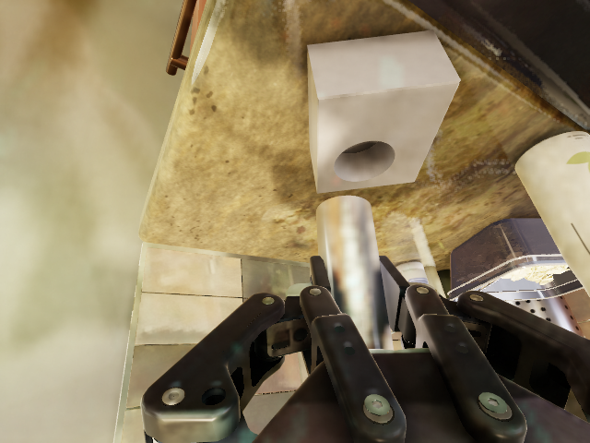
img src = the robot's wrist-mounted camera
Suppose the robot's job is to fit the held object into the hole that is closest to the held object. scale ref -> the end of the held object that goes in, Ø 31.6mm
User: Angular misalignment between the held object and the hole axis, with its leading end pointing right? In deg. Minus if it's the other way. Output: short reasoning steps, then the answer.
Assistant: Leading end at (343, 209)
50 mm back along its center line: (352, 296)
If it were straight, that would be at (361, 295)
The difference has a component of 8.8 px left
At about 2.03 px/mm, that's 8.8 / 2.03 = 4.3 mm
Its tail end leans asin(4.3 / 50) = 5° that way, so its leading end points right
So: 5
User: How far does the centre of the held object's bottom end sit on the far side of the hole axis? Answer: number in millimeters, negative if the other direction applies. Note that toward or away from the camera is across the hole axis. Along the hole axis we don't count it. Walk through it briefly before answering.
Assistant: Leading end at (343, 209), hole at (364, 162)
Gap along the axis ≈ 24.7 mm
Pushed straight in, it lands at (336, 175)
Its miss has a component of 4.8 px away from the camera
Scale that way ≈ 1.0 px/mm
Offset = 4.8 / 1.0 = 4.8 mm
So: 4.8
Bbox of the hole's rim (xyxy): [334, 141, 395, 181]
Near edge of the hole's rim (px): (360, 142)
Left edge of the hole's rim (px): (334, 170)
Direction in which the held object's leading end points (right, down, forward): [-0.02, -0.88, 0.48]
